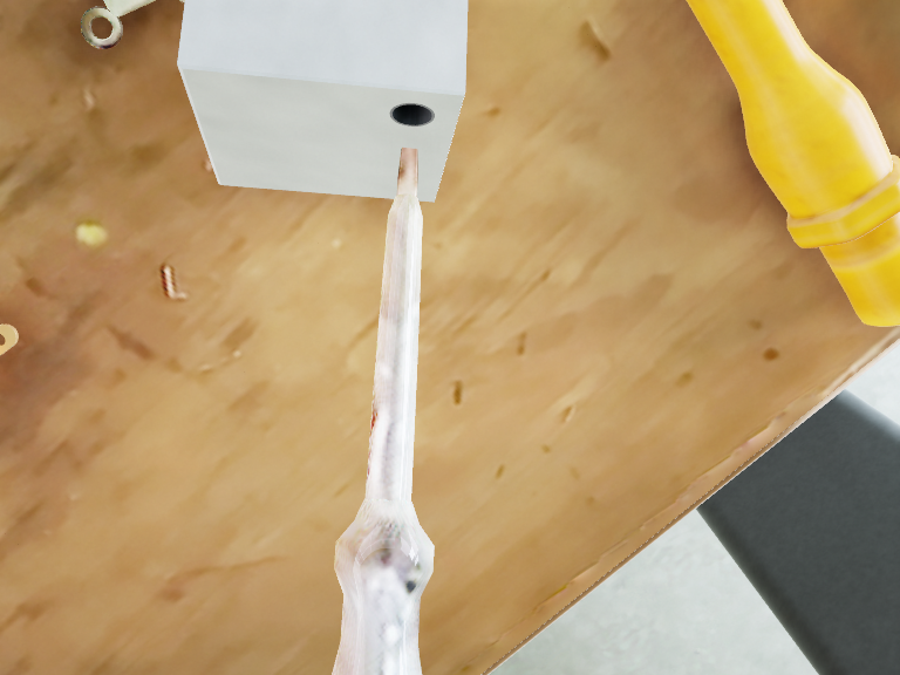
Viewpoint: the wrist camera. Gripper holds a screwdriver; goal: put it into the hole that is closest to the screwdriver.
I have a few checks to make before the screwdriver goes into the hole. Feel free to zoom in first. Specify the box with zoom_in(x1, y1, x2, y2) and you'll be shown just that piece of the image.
zoom_in(250, 50, 550, 350)
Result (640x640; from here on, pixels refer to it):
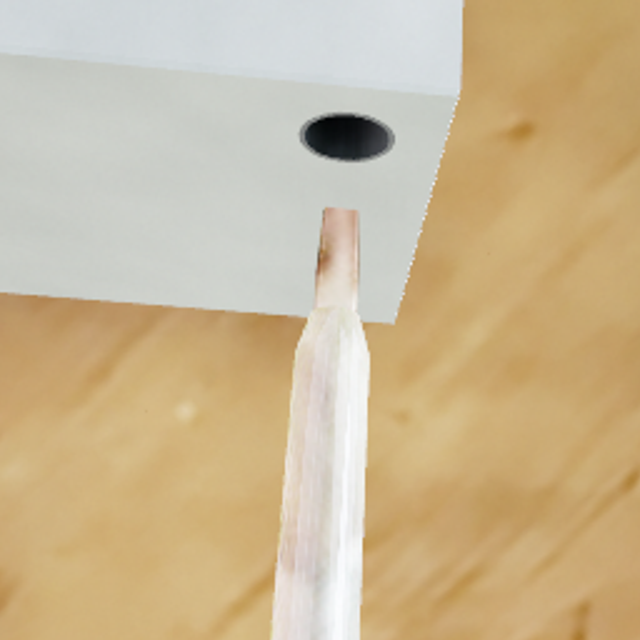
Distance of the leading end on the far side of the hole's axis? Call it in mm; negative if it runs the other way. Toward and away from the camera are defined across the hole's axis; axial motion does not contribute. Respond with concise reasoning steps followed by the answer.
Leading end at x=341, y=209, hole at x=346, y=138
Gap along the axis ≈ 9.0 mm
Pushed straight in, it lands at x=346, y=100
Its miss has a component of 37.0 px closer to the camera
Scale that way ≈ 6.72 px/mm
Offset = 37.0 / 6.72 = 5.5 mm
=> -5.5
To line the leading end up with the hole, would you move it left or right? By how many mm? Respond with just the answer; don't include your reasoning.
right, 0.2 mm
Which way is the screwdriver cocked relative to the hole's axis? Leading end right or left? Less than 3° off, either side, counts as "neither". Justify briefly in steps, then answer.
Leading end at x=341, y=209
20 mm back along its center line: x=325, y=466
If it were straight, that would be at x=329, y=466
The difference has a component of 4.2 px left
At about 14.09 px/mm, that's 4.2 / 14.09 = 0.3 mm
Its rear end leans asin(0.3 / 20) = 1° that way, so its leading end points right
=> neither
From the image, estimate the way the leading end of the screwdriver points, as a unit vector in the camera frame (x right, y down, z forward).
[0.04, -0.97, 0.24]
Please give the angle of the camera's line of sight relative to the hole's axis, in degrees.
61°
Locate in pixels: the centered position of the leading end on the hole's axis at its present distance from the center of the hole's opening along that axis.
x=342, y=243
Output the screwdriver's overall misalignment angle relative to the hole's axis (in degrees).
1°
